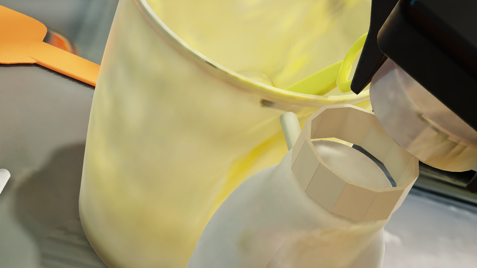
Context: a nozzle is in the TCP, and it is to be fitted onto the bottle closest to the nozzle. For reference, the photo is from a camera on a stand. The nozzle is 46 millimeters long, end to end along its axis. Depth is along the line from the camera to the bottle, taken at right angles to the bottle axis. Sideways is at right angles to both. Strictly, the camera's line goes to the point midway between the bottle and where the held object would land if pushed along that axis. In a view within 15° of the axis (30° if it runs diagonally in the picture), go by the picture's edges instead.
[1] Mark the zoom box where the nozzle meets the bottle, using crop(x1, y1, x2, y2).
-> crop(237, 0, 477, 240)
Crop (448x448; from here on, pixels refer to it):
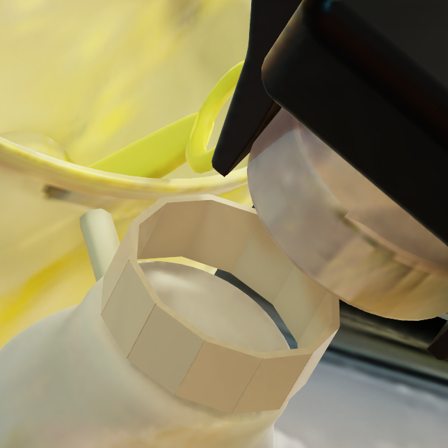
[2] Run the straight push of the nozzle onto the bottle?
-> No. Tilt the nozzle's top 7° left and 7° away from the camera, pivoting on its leading end. Move the nozzle 13.6 mm left and 11.2 mm towards the camera. Then slide it straight on.
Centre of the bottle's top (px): (235, 273)
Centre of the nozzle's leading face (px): (359, 218)
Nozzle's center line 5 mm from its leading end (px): (374, 201)
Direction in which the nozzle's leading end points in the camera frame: [-0.38, 0.57, 0.73]
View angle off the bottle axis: 52°
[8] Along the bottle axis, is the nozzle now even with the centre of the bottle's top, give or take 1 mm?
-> No
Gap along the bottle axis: 14.6 mm
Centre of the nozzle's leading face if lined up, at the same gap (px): (268, 212)
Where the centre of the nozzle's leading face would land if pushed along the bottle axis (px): (324, 278)
